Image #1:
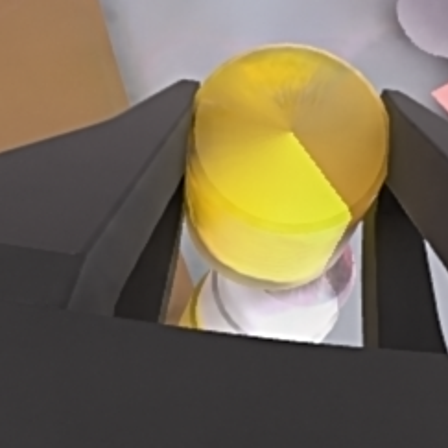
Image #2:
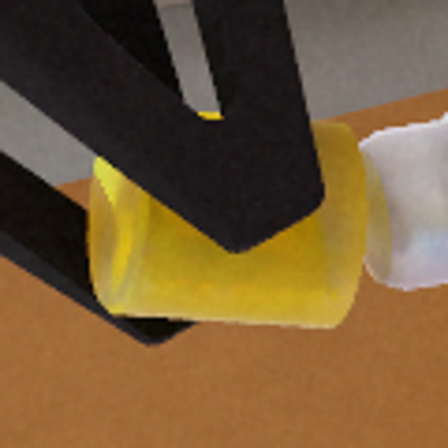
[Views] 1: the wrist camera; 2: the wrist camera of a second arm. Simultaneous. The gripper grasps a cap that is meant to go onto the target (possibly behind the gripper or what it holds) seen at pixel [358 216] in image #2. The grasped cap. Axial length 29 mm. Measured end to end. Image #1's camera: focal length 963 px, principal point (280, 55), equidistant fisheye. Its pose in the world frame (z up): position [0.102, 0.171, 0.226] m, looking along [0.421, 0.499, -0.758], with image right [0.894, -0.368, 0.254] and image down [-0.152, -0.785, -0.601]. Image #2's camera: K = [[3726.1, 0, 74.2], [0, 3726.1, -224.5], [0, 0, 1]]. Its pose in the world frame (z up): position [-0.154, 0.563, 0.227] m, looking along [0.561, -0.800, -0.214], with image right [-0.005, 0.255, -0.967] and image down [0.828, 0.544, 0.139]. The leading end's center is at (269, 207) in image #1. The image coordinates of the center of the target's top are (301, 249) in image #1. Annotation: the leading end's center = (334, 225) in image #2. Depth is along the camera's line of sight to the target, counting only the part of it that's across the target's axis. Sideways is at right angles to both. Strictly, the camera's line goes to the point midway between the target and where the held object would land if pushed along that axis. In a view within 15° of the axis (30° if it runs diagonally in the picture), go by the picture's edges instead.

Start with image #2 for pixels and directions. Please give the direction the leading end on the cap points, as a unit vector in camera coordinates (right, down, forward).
[0.97, 0.10, 0.24]

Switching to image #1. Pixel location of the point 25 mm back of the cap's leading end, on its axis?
(287, 144)

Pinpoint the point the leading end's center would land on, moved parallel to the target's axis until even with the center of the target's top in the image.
(261, 223)

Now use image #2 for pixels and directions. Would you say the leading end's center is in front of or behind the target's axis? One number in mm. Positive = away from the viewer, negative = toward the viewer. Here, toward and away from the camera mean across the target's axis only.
-7.3

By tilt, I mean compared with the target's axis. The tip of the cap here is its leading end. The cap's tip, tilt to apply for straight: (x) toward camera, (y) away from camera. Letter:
x

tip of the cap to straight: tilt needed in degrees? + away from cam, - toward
-4°

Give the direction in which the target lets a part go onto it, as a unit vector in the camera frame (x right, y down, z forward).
[0.97, -0.14, 0.21]

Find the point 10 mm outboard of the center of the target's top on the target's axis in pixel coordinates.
(283, 229)

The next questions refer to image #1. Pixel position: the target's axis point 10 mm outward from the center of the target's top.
(319, 219)

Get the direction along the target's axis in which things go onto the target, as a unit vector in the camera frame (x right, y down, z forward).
[-0.25, 0.60, 0.76]

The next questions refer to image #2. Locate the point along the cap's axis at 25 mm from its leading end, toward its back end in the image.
(143, 211)

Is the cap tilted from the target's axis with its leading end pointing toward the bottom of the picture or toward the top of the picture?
down

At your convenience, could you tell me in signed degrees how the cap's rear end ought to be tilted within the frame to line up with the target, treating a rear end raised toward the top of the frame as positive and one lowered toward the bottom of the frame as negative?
-13°

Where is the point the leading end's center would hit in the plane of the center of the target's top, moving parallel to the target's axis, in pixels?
(374, 218)

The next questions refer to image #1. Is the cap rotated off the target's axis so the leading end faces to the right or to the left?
right

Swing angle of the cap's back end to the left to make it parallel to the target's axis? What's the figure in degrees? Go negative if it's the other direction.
-3
